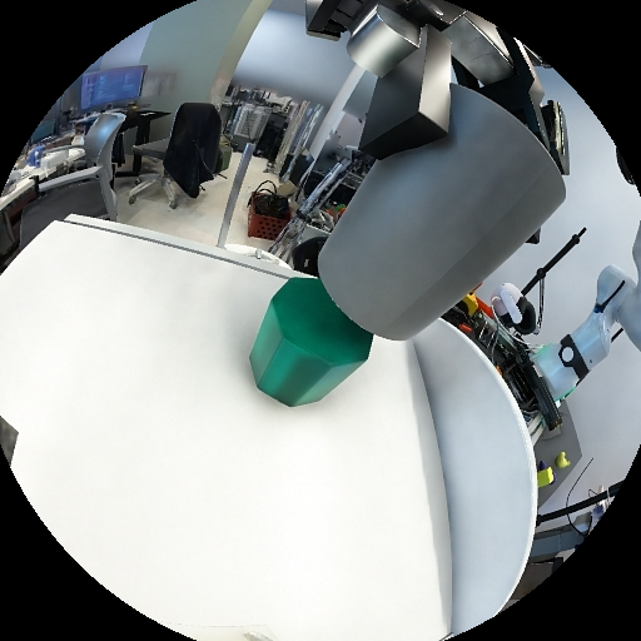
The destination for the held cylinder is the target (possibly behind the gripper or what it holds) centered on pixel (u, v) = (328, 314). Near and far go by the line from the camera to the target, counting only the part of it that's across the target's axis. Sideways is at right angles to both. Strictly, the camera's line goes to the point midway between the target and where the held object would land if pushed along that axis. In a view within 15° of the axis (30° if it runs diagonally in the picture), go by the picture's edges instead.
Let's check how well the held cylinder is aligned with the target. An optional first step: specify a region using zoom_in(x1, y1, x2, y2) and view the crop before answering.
zoom_in(220, 40, 580, 400)
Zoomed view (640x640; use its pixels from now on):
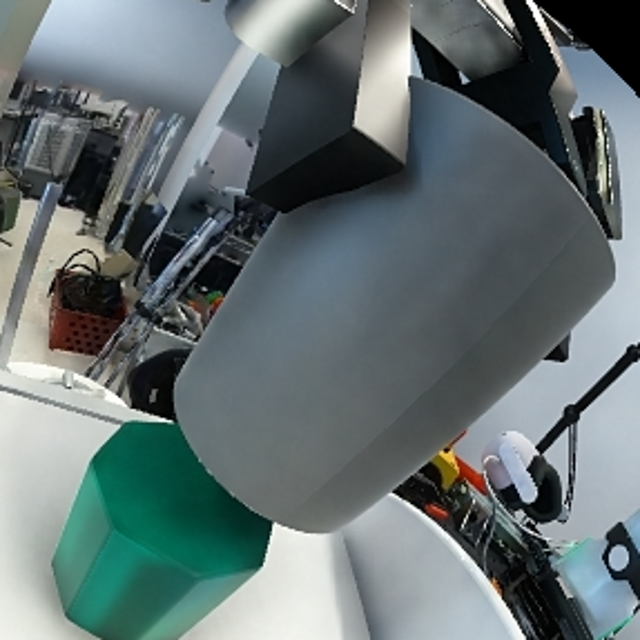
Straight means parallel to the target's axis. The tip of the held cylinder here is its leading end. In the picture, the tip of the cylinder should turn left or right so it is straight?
right
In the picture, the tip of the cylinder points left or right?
left
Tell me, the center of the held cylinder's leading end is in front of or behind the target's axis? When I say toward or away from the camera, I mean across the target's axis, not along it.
behind
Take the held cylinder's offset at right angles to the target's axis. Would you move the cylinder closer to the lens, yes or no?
Yes
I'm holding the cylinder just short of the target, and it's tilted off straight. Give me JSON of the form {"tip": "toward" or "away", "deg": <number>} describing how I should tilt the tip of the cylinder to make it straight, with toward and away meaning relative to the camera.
{"tip": "toward", "deg": 3}
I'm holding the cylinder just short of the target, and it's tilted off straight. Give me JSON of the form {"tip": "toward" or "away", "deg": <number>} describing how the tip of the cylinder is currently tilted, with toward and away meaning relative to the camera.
{"tip": "away", "deg": 3}
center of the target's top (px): [192, 487]
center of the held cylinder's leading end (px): [273, 437]
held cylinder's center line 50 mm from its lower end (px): [455, 228]
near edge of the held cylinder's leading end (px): [231, 500]
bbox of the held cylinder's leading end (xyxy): [171, 361, 356, 536]
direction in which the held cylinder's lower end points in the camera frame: [-0.43, 0.54, 0.72]
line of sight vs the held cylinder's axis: 58°
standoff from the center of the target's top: 15 mm
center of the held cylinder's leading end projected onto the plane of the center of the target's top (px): [234, 487]
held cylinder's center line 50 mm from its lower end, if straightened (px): [439, 217]
